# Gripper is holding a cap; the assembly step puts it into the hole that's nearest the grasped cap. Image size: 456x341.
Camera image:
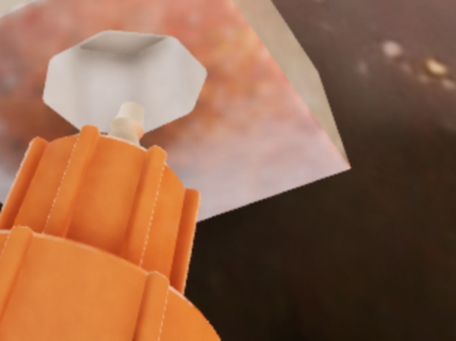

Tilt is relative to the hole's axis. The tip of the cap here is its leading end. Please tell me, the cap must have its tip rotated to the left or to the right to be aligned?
To the left.

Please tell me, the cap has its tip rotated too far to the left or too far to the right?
Too far to the right.

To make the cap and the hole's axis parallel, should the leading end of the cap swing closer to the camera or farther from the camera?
closer

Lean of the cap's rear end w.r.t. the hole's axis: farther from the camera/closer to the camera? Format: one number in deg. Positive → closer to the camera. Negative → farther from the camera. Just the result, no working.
3

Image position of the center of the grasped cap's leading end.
(132, 109)

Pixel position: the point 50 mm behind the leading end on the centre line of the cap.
(72, 311)

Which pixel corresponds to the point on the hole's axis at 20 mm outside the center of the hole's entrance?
(128, 154)

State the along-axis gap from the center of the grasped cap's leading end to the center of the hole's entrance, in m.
0.0075 m

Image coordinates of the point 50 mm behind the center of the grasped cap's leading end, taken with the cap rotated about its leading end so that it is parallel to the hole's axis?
(147, 324)

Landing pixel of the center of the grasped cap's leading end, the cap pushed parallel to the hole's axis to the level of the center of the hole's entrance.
(131, 85)
